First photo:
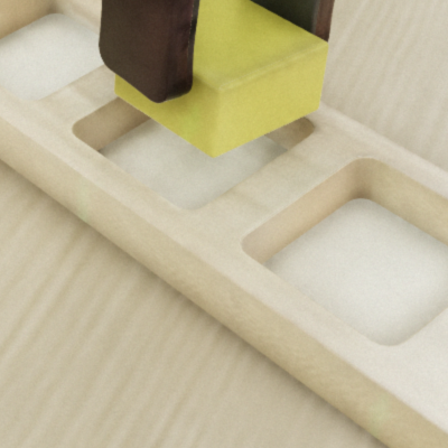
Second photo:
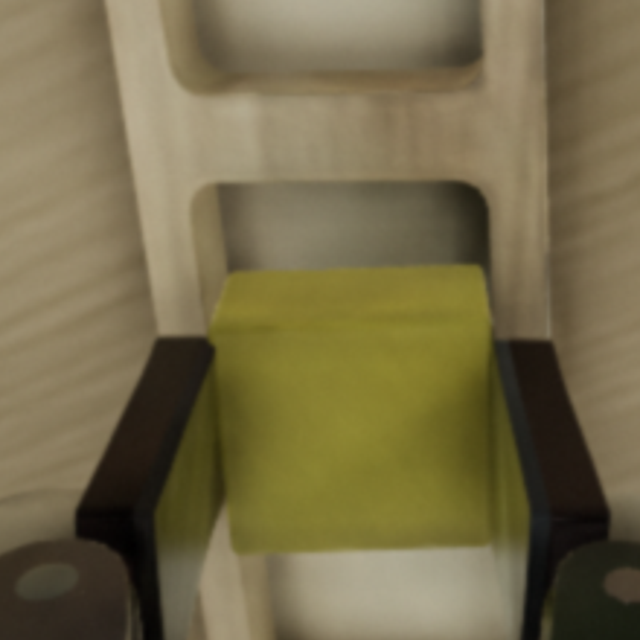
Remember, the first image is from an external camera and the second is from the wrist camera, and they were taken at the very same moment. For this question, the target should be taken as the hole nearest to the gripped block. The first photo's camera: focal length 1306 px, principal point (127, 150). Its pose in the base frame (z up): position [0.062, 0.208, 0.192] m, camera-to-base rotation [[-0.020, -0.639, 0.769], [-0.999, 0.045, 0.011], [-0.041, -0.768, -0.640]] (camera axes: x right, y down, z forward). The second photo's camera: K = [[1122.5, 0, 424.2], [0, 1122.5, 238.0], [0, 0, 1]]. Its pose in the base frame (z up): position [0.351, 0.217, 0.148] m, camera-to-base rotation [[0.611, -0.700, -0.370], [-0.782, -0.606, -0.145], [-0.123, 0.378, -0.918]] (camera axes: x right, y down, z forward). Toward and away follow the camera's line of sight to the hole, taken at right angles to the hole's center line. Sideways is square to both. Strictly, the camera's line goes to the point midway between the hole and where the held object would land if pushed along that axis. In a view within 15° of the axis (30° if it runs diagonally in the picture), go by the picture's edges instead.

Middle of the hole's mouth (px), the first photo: (192, 127)
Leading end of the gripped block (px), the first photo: (216, 102)
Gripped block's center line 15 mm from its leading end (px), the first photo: (222, 40)
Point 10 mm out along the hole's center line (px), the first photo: (191, 90)
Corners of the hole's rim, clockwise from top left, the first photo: (63, 128), (194, 52), (321, 127), (189, 215)
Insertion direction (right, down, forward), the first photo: [0.04, 0.77, 0.64]
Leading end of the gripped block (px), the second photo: (361, 375)
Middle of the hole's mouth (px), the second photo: (346, 319)
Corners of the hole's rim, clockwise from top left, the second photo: (186, 183), (489, 180), (497, 448), (222, 441)
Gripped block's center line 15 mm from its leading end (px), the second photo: (356, 436)
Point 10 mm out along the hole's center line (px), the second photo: (332, 354)
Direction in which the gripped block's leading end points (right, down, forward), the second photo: [-0.02, -0.36, 0.93]
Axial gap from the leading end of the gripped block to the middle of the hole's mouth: 7.5 mm
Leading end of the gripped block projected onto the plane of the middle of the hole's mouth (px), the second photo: (370, 348)
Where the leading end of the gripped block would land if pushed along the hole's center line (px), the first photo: (215, 130)

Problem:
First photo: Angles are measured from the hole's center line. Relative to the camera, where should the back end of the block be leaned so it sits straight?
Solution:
Toward the camera

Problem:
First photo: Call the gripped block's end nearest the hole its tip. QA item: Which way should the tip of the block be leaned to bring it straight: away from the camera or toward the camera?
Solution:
The tip should be leaned 6° away from the camera.

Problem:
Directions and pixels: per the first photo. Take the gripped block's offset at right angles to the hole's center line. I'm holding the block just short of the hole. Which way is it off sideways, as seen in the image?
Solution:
Right.

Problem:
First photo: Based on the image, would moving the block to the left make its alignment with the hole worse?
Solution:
No

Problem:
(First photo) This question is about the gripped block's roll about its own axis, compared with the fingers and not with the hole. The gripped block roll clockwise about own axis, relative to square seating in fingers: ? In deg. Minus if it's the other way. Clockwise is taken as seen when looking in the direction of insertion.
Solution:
-3

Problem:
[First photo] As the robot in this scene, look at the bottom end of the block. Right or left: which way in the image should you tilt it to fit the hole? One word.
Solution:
right

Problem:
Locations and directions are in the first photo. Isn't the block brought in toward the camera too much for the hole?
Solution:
Yes

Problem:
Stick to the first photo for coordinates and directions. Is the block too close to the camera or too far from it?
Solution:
Too close
